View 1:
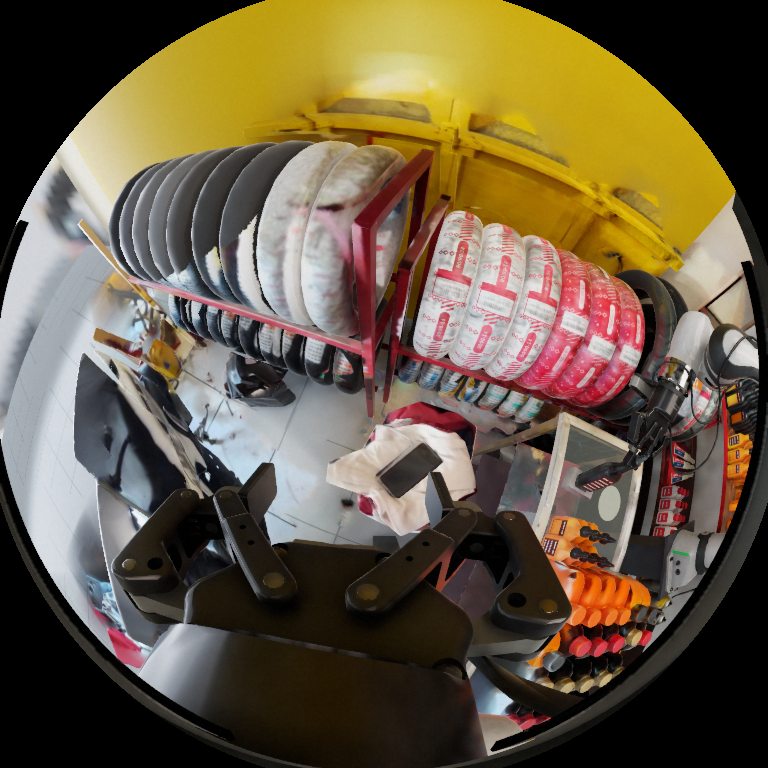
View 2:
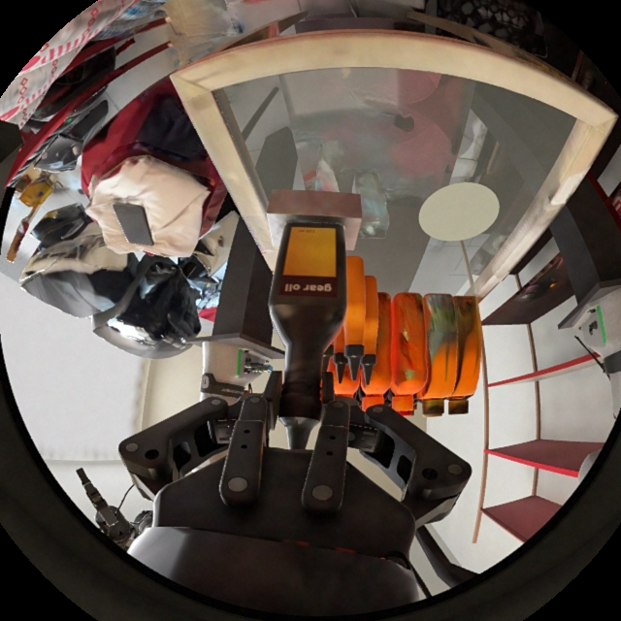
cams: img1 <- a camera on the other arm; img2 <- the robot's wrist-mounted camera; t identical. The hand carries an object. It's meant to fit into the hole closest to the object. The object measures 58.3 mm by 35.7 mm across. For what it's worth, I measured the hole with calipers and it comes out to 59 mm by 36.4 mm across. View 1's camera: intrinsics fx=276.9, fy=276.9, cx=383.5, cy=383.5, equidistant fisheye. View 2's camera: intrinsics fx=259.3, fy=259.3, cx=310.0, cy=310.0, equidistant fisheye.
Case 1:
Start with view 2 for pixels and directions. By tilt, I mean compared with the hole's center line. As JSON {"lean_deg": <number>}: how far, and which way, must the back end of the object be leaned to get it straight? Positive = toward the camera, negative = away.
{"lean_deg": -13}

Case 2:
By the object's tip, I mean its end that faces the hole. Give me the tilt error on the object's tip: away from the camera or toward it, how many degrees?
Away from the camera, 13°

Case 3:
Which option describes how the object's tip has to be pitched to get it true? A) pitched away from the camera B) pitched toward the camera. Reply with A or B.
B
